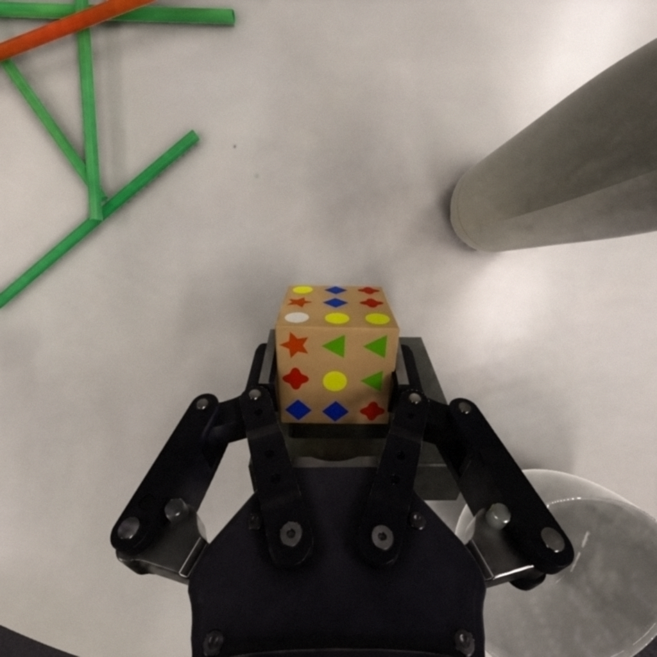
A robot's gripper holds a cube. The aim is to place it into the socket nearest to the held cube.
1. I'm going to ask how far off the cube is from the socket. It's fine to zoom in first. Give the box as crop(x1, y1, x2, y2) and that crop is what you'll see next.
crop(200, 270, 450, 520)
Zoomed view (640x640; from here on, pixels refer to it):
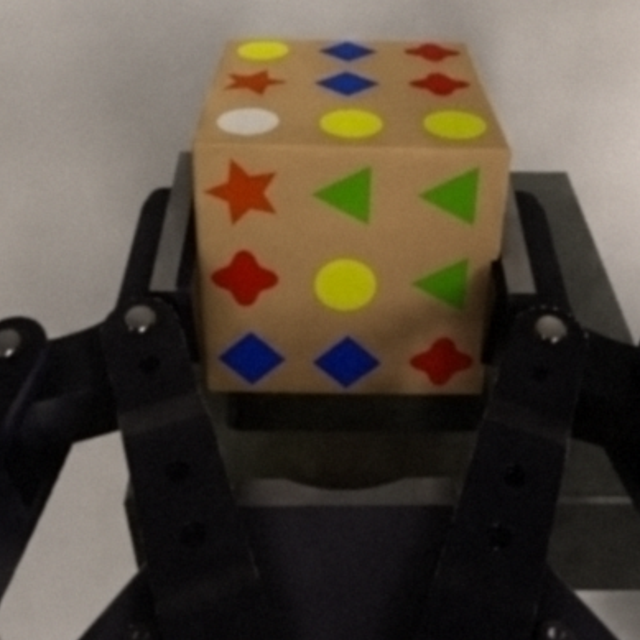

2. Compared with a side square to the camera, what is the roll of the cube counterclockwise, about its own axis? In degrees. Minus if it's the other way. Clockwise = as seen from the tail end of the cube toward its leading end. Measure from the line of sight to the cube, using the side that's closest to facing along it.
1

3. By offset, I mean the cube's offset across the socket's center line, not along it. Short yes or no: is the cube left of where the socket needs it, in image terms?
Yes

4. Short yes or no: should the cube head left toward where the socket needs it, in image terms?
No

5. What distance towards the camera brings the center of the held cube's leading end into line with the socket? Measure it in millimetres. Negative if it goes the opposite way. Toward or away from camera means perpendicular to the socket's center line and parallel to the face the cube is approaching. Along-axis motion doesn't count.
-2.8

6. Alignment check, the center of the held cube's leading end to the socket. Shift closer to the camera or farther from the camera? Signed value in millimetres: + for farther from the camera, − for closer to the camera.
2.8

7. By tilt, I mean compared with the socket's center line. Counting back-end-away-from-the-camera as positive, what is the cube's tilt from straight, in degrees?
9 degrees

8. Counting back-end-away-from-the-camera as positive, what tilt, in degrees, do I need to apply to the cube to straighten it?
-9 degrees

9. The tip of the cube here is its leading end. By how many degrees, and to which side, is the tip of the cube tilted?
2° to the right

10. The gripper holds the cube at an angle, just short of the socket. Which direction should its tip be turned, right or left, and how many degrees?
Left, 2 degrees
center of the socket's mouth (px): (356, 327)
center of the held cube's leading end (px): (343, 312)
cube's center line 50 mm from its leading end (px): (345, 105)
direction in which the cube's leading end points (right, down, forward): [0.00, 0.89, 0.45]
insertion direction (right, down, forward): [-0.02, 0.81, 0.58]
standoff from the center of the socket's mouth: 7.7 mm
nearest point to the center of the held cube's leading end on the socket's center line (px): (357, 303)
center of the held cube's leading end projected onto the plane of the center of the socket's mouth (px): (342, 335)
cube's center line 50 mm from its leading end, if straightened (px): (351, 125)
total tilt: 9 degrees
